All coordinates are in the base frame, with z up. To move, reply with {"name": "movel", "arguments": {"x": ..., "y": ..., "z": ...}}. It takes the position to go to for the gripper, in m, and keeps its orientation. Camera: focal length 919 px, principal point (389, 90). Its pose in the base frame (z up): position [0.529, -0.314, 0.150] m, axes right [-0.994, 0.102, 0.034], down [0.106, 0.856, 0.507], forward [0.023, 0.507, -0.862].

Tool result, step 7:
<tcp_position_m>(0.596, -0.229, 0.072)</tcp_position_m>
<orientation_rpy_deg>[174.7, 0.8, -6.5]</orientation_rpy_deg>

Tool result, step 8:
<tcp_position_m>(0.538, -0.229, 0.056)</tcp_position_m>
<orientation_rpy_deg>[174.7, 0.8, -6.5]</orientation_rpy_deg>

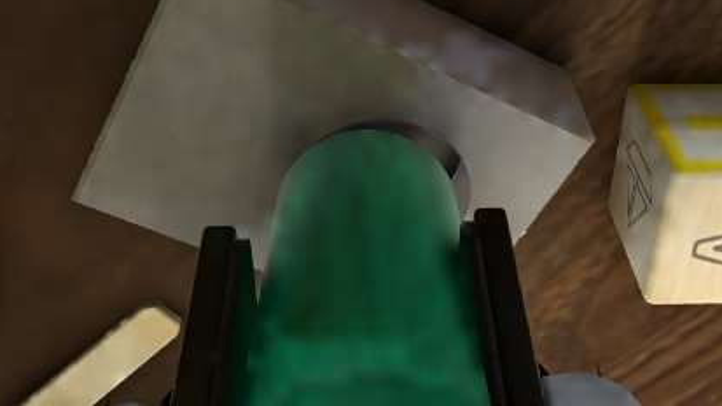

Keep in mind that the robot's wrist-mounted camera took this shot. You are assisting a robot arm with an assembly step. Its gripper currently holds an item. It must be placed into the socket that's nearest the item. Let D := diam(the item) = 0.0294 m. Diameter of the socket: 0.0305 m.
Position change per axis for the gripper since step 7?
(-0.058, 0.000, -0.016)
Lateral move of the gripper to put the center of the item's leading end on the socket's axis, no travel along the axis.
{"name": "movel", "arguments": {"x": 0.536, "y": -0.227, "z": 0.056}}
